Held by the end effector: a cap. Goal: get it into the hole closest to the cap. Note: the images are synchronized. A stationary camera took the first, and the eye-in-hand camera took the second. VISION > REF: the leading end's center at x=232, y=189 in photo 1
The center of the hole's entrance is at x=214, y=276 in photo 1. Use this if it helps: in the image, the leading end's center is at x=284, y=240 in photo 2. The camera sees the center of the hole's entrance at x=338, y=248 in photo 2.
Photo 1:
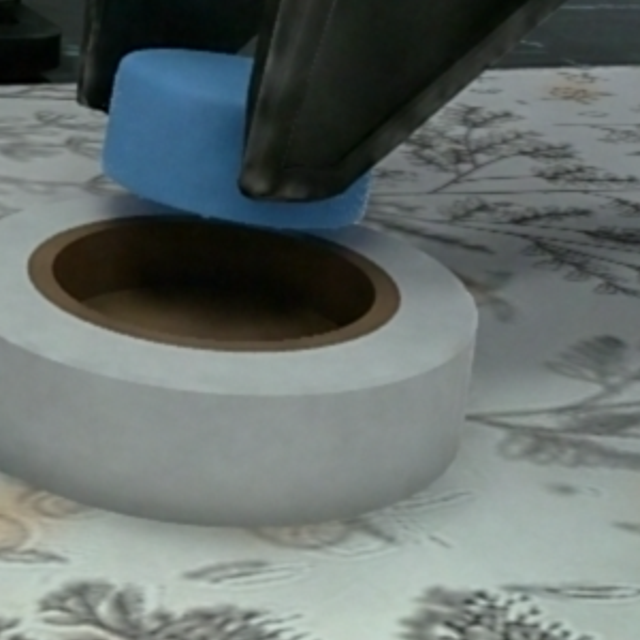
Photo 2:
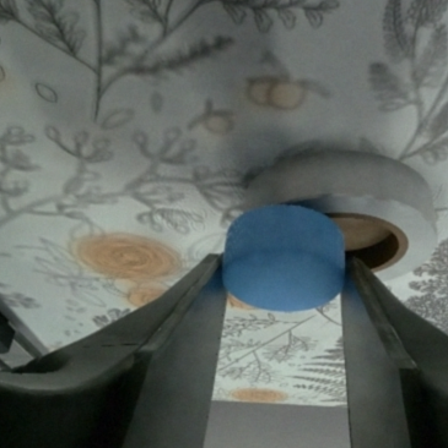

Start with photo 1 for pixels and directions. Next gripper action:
Swing the cap's tail end 5.0° left and 4.2° toward the camera, pivoting on its leading end. Move the cap 19 mm toward the camera. Then push it straight in.
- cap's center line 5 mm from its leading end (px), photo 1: x=239, y=149
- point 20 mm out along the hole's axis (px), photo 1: x=230, y=101
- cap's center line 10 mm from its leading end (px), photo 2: x=283, y=271
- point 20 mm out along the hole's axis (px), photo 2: x=339, y=312
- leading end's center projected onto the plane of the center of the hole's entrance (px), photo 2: x=285, y=227
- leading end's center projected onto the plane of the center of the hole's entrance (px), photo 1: x=229, y=220
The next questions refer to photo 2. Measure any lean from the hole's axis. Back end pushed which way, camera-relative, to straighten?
Away from the camera.
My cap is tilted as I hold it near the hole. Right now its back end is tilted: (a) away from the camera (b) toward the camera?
b
